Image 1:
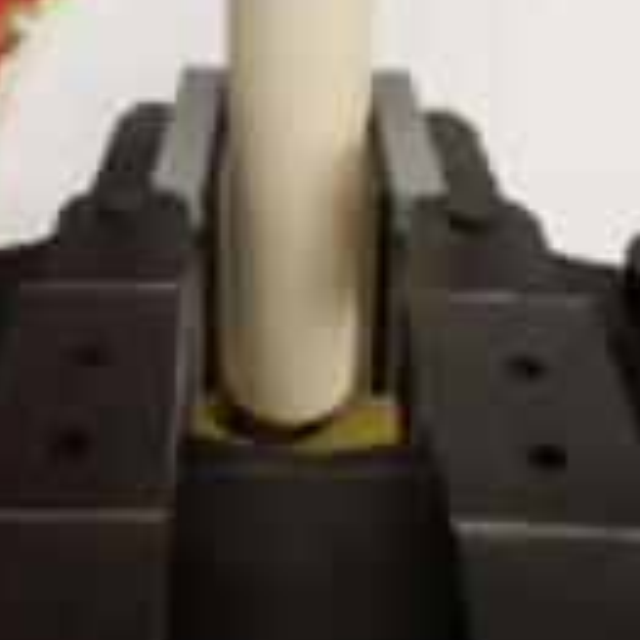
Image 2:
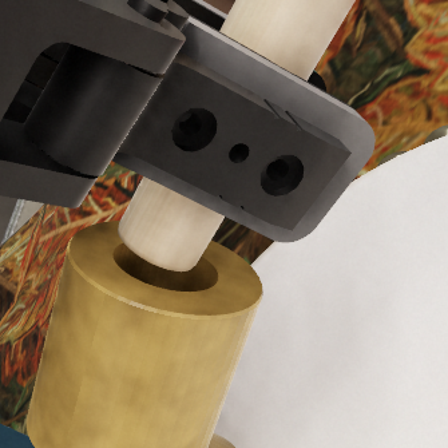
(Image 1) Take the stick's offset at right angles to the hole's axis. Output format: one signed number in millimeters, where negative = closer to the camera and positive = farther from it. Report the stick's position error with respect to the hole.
-4
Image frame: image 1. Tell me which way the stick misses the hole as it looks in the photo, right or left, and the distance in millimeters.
Right, 2 millimeters
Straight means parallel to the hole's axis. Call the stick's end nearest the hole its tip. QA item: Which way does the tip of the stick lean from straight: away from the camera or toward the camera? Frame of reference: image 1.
The tip leans 13° toward the camera.
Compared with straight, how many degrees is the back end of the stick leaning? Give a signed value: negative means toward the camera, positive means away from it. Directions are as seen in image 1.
+13°
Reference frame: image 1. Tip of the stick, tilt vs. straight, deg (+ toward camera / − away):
13°
